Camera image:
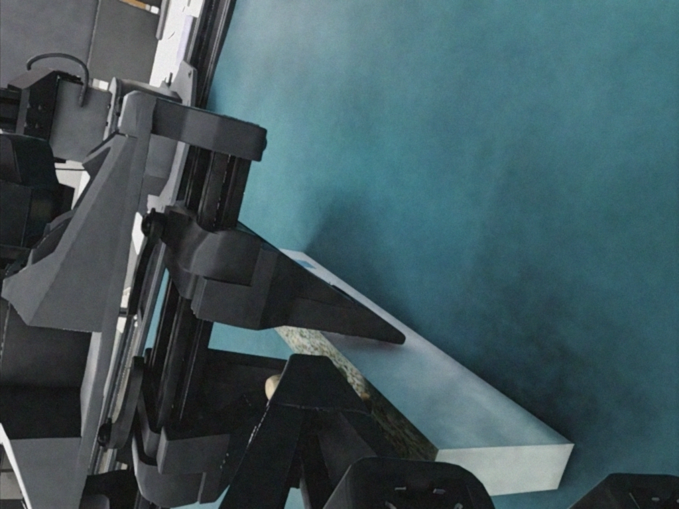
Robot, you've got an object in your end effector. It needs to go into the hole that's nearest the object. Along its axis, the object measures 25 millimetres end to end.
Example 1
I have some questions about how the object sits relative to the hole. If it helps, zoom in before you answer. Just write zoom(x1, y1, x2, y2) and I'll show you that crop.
zoom(250, 330, 400, 480)
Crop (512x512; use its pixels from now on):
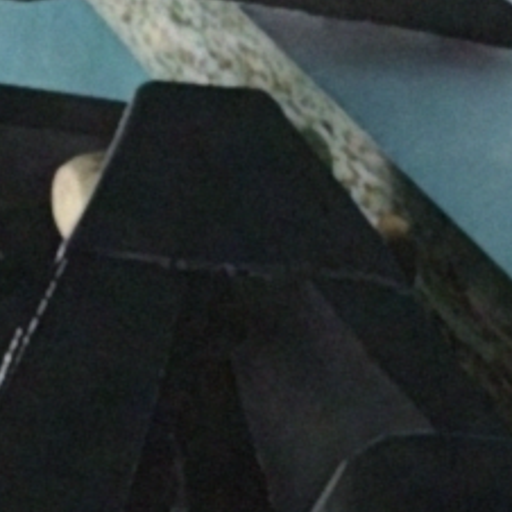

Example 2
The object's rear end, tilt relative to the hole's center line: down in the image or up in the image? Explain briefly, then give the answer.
Leading end at [318, 162]
20 mm back along its center line: [116, 195]
If it were straight, that would be at [117, 154]
The difference has a component of 41.0 px down in the image
At about 12.1 px/mm, that's 41.0 / 12.1 = 3.4 mm
Its rear end leans asin(3.4 / 20) = 10° that way, so its leading end points up in the image
Answer: Down

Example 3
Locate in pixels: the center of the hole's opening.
[392, 258]

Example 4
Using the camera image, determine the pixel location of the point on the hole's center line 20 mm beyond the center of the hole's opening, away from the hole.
[198, 255]

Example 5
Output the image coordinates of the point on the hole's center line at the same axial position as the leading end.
[315, 257]

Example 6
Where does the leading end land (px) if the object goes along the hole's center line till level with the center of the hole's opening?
[393, 166]
